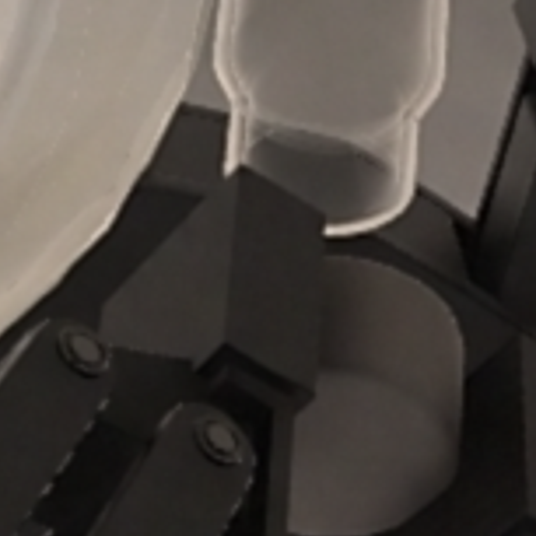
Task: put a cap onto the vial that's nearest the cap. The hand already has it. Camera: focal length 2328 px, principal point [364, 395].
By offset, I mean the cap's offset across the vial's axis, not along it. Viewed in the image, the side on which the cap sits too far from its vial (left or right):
Right
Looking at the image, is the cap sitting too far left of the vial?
No
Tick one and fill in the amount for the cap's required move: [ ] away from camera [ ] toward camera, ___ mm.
Away from camera, 5.0 mm
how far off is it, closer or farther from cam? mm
closer, 5.0 mm
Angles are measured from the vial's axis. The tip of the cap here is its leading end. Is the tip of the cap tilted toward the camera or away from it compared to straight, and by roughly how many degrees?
Away from the camera, 12°
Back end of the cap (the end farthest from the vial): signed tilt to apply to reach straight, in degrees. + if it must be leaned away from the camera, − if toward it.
12°
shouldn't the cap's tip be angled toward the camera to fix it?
yes
